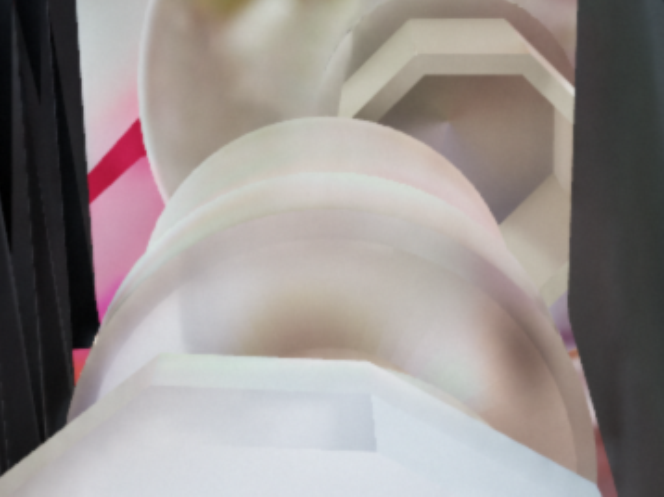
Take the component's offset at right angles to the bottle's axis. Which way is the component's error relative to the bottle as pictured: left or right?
Left
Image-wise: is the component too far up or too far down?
Too far down
